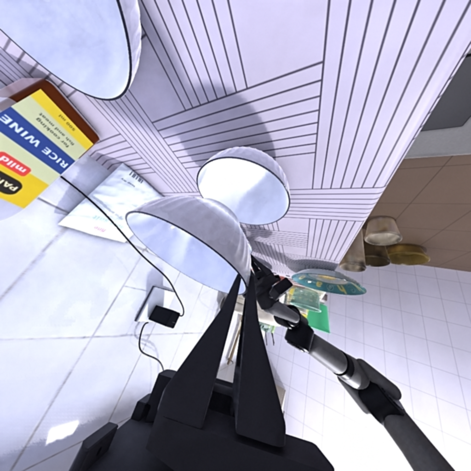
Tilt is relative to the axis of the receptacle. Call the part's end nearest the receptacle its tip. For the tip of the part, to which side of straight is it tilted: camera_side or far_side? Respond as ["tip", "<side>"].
["tip", "far_side"]

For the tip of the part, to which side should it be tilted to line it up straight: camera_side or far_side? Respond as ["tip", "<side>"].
["tip", "camera_side"]

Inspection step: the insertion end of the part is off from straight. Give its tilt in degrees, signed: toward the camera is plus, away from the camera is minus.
-7.4°

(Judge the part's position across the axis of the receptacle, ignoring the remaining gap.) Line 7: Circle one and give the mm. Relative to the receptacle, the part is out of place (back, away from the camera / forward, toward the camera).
Forward, toward the camera, 7.5 mm

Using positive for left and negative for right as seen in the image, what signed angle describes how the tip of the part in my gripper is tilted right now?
-9.8°

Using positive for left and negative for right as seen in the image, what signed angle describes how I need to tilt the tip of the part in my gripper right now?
9.8°

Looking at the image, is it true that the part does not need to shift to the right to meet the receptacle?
No

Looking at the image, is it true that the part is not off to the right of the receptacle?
Yes
